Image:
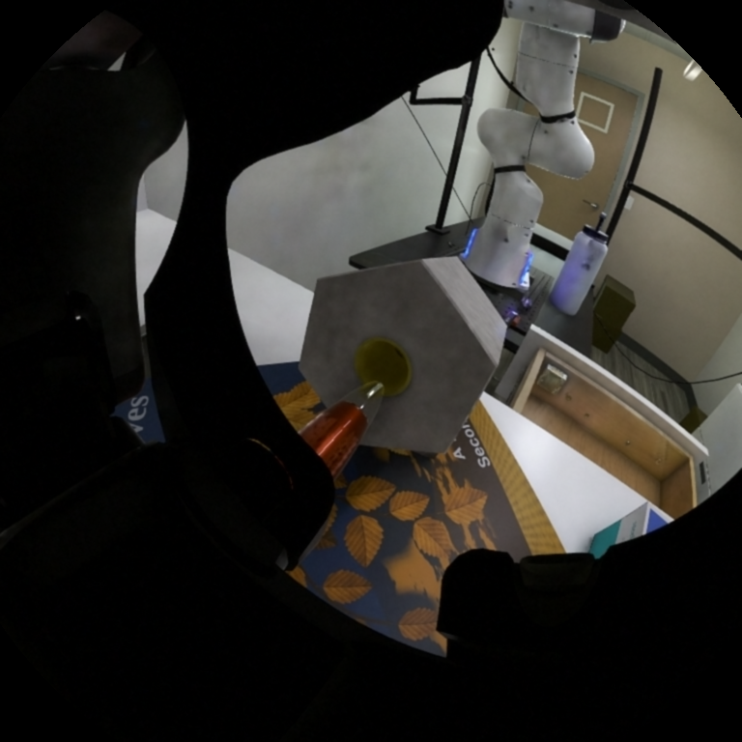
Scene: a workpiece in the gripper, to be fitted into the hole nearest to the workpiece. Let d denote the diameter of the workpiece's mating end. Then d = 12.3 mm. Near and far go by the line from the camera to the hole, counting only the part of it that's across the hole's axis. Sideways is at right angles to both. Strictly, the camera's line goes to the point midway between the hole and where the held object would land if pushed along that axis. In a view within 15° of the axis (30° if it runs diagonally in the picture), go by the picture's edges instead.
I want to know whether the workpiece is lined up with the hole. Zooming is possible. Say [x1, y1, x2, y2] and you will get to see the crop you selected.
[300, 290, 460, 450]
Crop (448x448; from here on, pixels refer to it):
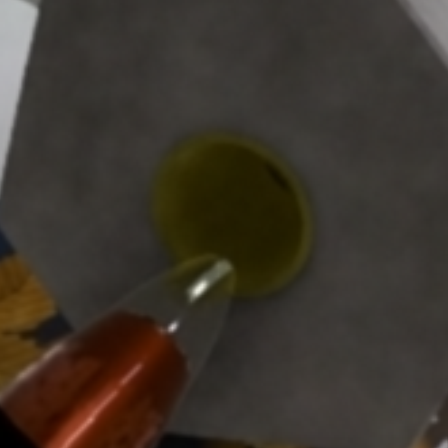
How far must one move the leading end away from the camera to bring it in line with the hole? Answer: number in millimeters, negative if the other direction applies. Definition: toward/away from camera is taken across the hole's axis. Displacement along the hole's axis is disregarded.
-4
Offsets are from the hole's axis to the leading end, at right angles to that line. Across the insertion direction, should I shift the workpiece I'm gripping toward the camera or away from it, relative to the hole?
I should shift it toward the camera.
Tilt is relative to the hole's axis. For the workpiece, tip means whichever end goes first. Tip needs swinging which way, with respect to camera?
Away from the camera.
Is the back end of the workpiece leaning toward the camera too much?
No
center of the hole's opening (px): (228, 217)
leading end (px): (219, 269)
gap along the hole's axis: 1 mm
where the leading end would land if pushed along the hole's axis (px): (221, 266)
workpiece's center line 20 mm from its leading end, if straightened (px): (112, 365)
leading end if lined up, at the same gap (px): (225, 219)
